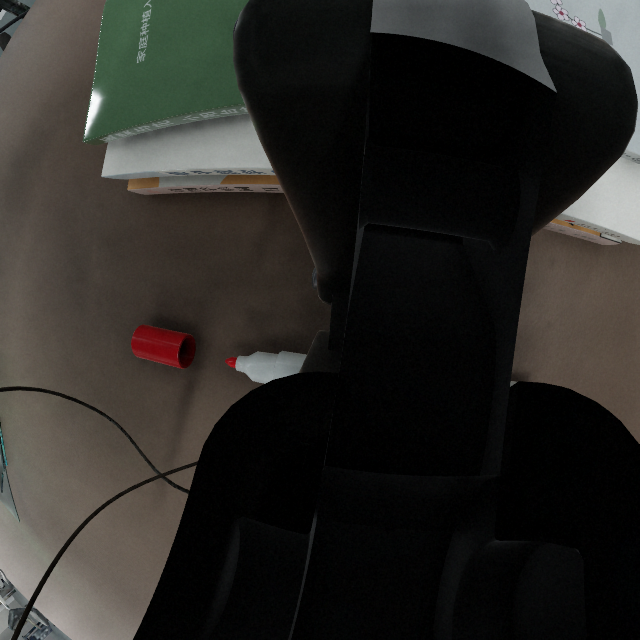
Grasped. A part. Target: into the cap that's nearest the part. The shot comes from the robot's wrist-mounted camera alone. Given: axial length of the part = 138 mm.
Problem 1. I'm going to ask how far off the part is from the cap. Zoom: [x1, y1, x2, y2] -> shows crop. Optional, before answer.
[150, 260, 340, 450]
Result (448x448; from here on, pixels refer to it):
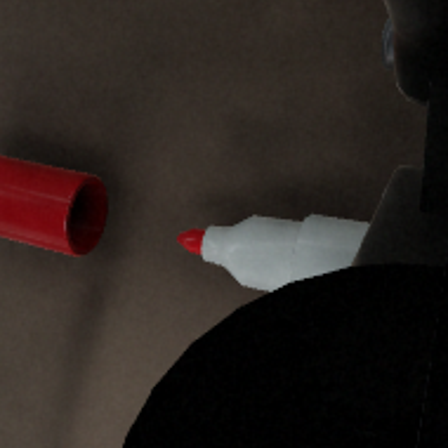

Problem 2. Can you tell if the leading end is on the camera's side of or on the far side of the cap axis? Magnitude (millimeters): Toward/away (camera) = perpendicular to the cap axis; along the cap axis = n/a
3.6 mm to the camera's side
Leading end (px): [178, 237]
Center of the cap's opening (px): [87, 216]
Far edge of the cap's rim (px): [103, 219]
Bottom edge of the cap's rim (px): [81, 250]
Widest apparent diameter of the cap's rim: 69 px
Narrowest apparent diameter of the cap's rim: 34 px
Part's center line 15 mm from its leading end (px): [254, 251]
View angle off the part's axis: 67 degrees
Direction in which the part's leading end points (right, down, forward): [-0.98, -0.13, 0.14]
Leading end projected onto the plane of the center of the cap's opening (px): [78, 215]
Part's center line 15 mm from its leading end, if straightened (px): [254, 253]
